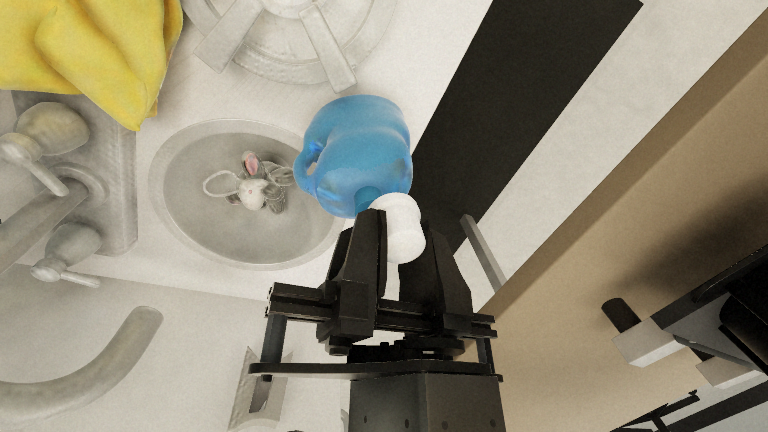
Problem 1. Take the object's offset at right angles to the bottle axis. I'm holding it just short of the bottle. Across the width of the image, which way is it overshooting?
To the right.
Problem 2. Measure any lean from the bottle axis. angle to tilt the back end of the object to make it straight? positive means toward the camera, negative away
+2°
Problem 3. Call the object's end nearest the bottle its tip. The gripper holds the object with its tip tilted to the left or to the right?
The tip is tilted to the left.
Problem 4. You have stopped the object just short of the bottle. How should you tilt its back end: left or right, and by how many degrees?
Left, 4°
